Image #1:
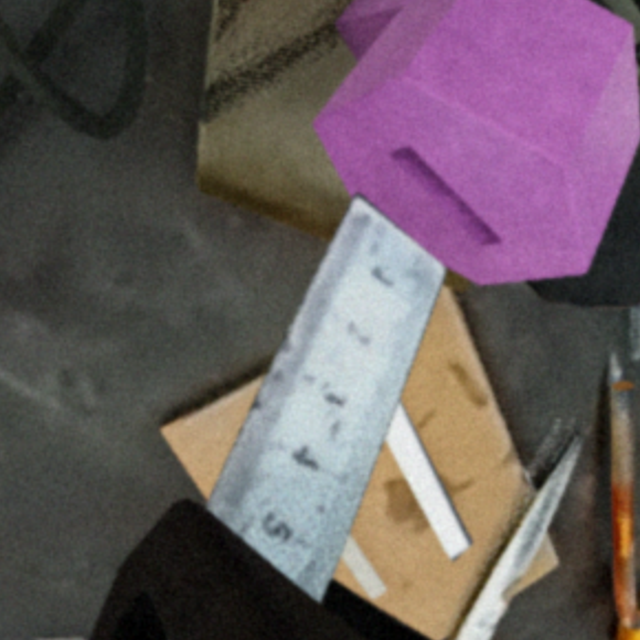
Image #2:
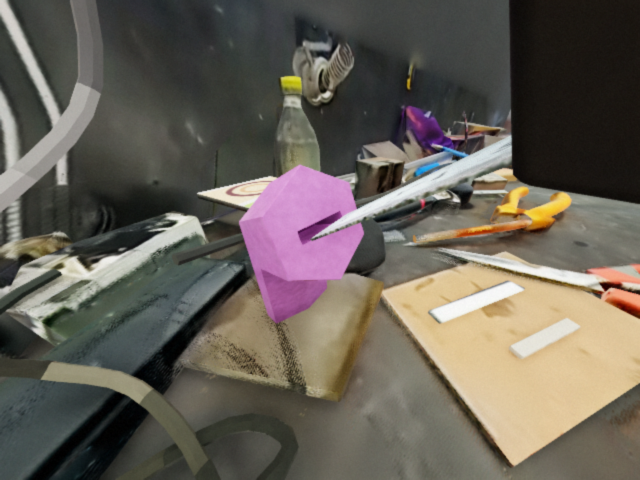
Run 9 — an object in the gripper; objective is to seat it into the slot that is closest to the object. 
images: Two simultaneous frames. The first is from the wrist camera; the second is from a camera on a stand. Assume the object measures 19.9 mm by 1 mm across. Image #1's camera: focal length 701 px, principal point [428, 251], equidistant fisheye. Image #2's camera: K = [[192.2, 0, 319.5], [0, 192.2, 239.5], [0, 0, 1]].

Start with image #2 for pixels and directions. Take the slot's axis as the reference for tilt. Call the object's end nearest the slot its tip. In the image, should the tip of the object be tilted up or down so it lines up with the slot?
up
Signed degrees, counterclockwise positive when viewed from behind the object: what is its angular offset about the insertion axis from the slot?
+5.6
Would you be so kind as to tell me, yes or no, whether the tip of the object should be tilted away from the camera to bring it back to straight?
No
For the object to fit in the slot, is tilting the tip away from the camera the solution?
No
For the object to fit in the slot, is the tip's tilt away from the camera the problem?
Yes
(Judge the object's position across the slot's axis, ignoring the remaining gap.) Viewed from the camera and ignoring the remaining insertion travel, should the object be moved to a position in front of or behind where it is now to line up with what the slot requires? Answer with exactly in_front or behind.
behind
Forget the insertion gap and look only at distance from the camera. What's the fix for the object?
Move it away from the camera.
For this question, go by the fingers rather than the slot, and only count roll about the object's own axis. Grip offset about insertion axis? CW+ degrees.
-6.5°
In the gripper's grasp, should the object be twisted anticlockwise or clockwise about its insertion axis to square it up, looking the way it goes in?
Clockwise
